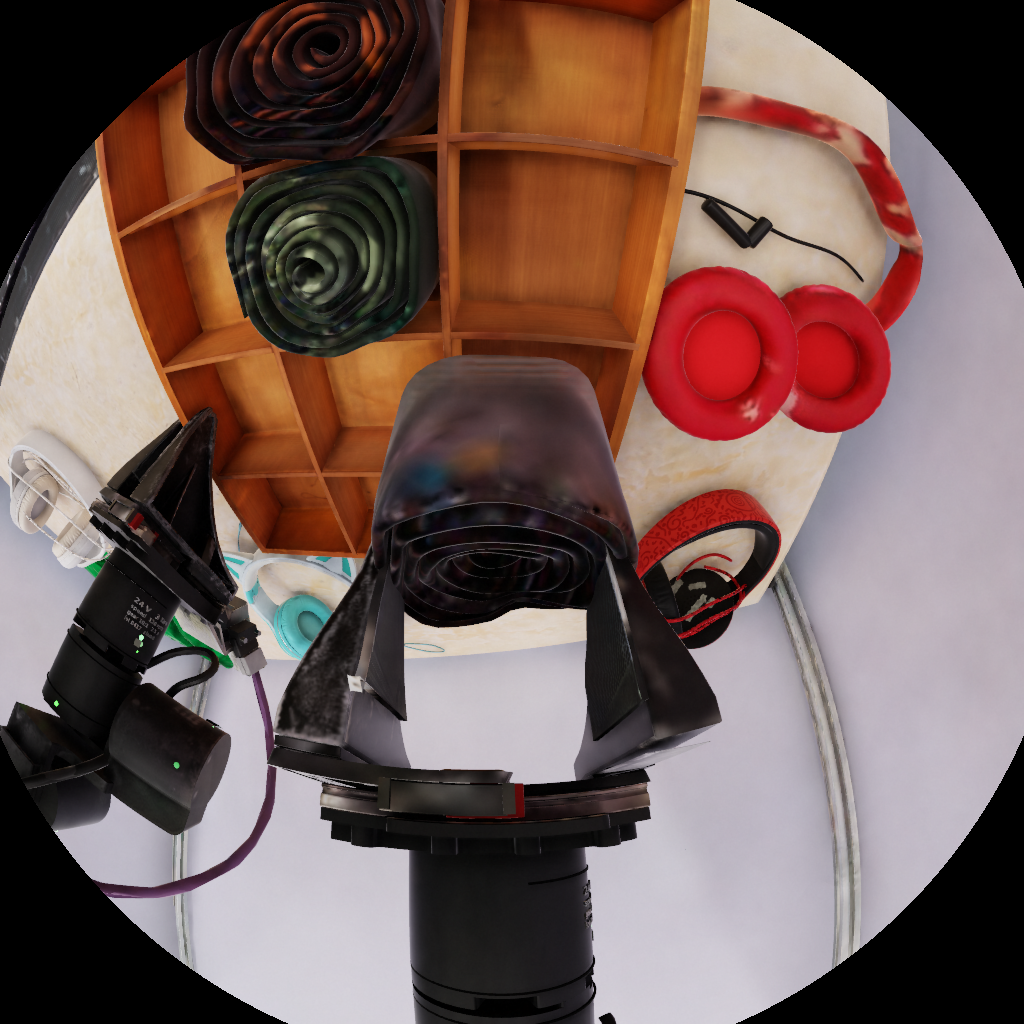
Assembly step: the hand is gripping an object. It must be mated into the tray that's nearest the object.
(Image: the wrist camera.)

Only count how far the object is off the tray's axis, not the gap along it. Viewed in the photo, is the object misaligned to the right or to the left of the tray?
Left
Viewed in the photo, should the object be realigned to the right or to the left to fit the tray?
Right
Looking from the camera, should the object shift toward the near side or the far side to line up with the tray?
Far side
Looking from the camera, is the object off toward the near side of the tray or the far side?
Near side
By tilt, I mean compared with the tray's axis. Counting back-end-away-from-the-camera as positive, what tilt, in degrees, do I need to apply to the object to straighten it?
-5 degrees
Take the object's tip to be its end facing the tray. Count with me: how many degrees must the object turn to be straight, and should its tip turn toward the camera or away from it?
5 degrees, away from the camera.
